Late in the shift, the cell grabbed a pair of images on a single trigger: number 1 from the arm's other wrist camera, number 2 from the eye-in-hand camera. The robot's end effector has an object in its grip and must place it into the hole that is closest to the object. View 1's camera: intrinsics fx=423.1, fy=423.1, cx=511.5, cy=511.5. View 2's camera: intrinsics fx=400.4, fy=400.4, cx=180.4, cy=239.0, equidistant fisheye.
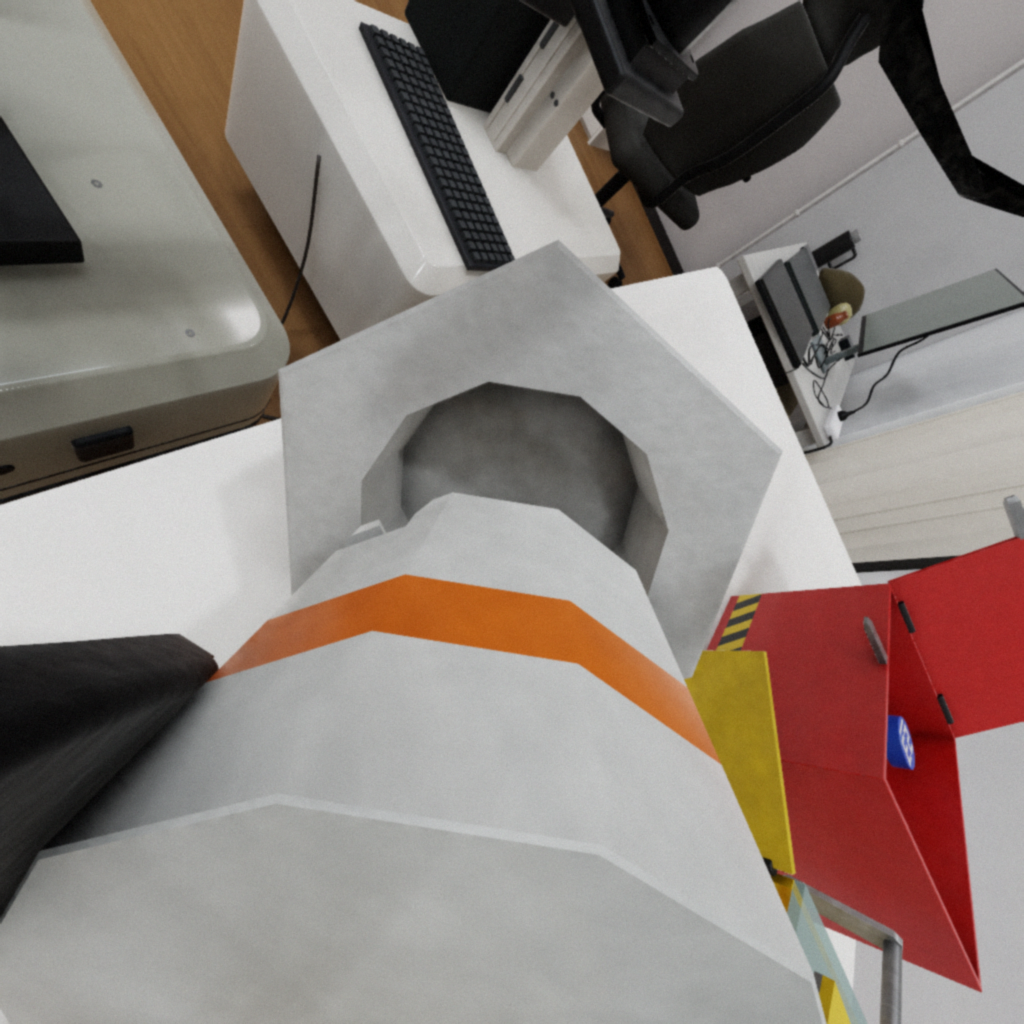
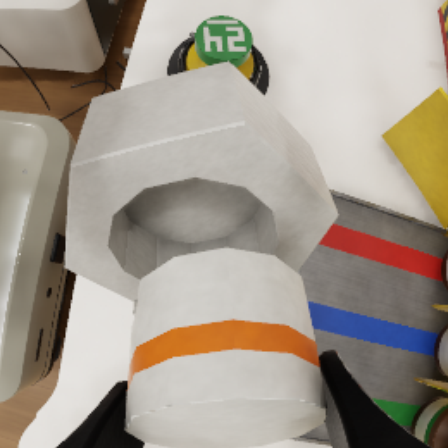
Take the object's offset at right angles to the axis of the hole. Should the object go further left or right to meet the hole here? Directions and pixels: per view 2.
left

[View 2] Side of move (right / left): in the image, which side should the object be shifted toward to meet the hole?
Left

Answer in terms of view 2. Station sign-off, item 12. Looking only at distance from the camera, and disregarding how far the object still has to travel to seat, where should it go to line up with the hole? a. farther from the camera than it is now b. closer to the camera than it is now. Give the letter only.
b

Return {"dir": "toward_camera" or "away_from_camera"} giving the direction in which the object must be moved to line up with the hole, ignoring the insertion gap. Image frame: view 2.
{"dir": "toward_camera"}
